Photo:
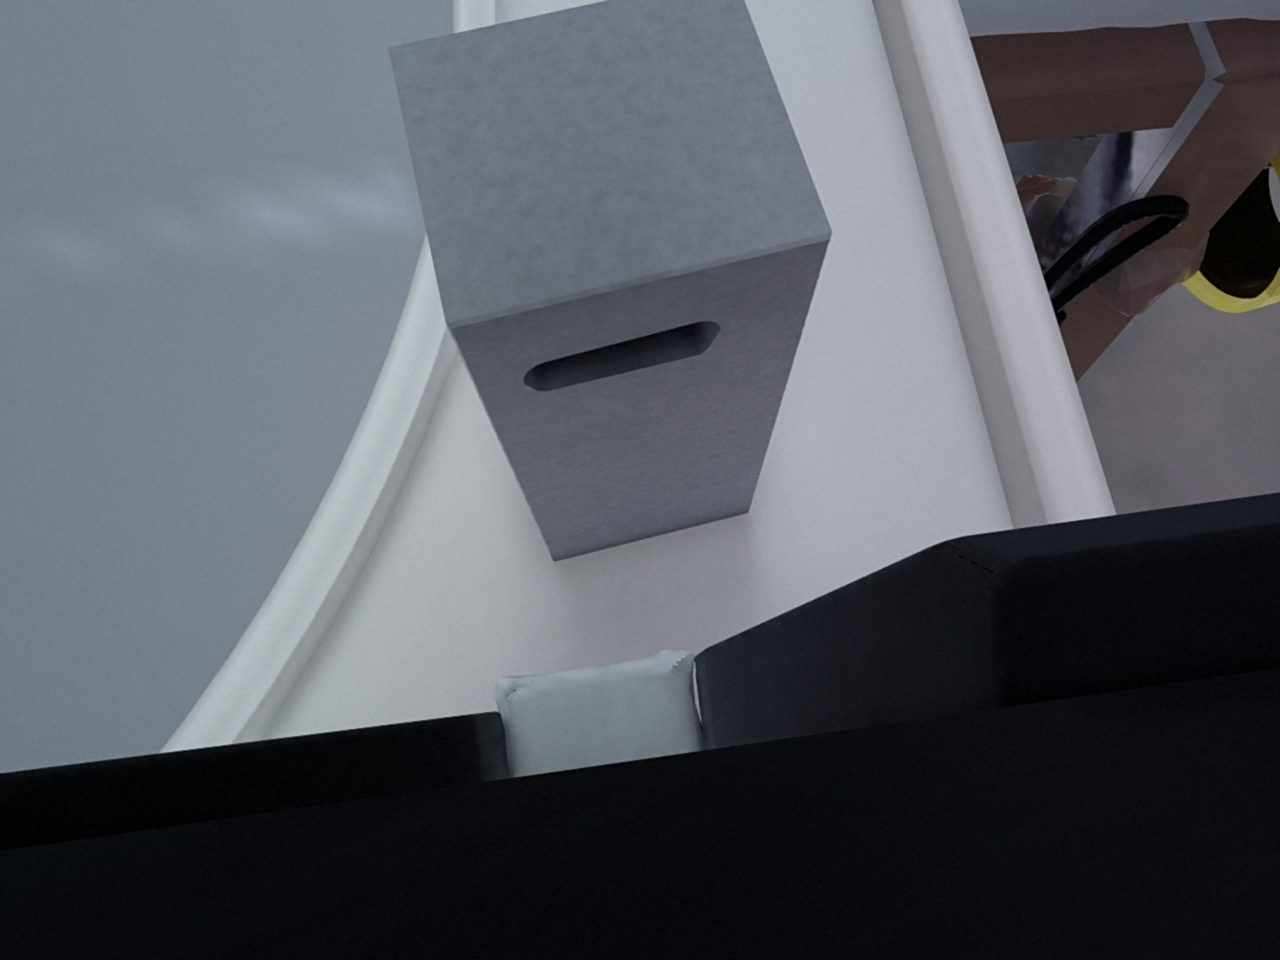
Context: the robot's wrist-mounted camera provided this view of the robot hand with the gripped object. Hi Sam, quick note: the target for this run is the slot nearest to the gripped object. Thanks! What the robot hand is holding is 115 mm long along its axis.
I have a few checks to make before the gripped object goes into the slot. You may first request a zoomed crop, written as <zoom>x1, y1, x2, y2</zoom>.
<zoom>240, 250, 880, 890</zoom>
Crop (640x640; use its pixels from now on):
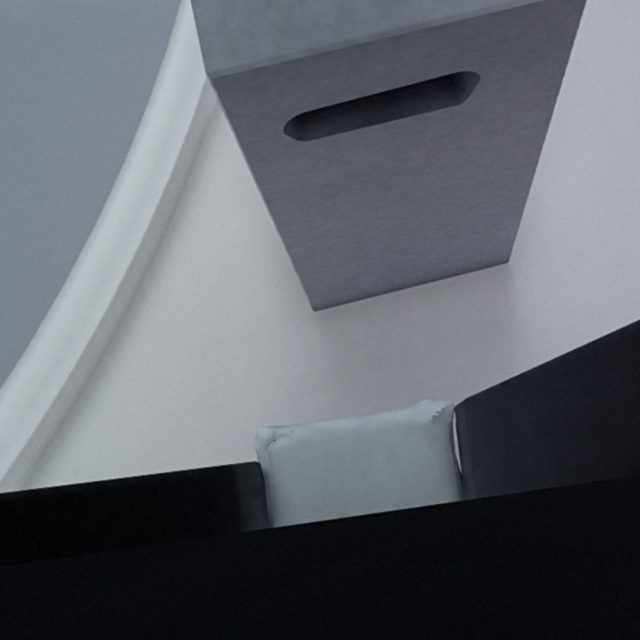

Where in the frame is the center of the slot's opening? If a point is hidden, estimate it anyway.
[382, 107]

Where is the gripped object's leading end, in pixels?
[352, 409]

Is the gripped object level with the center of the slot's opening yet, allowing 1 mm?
no

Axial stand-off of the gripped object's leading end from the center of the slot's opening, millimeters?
34 mm

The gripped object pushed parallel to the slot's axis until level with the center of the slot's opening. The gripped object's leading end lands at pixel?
[288, 140]

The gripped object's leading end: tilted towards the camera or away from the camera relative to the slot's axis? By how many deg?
6° towards

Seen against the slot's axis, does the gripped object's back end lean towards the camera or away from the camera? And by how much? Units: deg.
6° away

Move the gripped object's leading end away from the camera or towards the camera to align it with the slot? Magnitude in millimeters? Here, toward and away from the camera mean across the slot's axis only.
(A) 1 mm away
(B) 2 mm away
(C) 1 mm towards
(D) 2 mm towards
D

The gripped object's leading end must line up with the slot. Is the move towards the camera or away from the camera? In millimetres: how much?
2 mm towards

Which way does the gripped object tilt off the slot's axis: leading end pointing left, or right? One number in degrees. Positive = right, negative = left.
+7

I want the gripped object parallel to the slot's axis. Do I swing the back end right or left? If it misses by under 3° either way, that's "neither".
right
